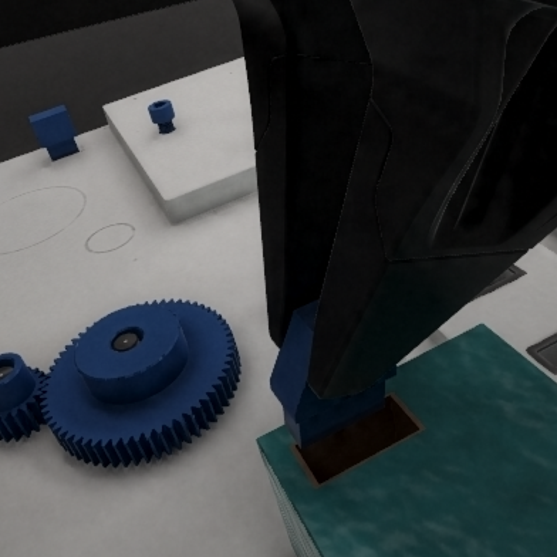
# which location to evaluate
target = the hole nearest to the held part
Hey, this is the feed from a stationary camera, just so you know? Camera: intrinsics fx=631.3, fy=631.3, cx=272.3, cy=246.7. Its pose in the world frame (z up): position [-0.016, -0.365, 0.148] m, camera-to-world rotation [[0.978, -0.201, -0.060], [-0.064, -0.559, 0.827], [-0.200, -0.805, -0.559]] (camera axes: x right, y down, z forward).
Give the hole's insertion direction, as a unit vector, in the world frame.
[0.00, 0.00, -1.00]
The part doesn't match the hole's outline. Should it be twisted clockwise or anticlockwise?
clockwise
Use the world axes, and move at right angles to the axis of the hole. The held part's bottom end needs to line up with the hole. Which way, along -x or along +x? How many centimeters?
+x, 0.33 cm
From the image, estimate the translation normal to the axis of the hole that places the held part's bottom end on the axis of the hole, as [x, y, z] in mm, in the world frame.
[3.3, -1.3, 0.0]
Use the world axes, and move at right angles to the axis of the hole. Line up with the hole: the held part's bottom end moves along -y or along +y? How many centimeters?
-y, 0.13 cm
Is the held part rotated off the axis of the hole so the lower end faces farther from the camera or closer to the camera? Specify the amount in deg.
Farther, 2 degrees
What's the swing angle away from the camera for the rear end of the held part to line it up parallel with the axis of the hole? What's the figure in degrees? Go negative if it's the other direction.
2
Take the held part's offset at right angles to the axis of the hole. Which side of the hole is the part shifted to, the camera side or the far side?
The far side, 1.3 mm.
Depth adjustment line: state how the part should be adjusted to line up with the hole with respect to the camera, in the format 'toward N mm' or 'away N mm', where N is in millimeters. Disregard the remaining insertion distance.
toward 1.3 mm
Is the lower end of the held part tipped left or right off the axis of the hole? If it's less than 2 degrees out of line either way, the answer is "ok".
Left
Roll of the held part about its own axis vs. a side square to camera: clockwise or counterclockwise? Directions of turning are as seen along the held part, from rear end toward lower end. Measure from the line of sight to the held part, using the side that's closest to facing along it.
Counterclockwise
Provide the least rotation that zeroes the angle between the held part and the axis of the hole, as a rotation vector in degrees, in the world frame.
[-2, -7, 0]
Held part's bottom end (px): (335, 416)
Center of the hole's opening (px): (356, 437)
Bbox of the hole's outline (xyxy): [294, 395, 420, 484]
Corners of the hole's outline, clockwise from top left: (294, 445), (390, 395), (420, 429), (319, 484)
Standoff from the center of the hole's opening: 0.55 cm
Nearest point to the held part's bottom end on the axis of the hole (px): (352, 418)
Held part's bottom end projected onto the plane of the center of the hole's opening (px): (339, 434)
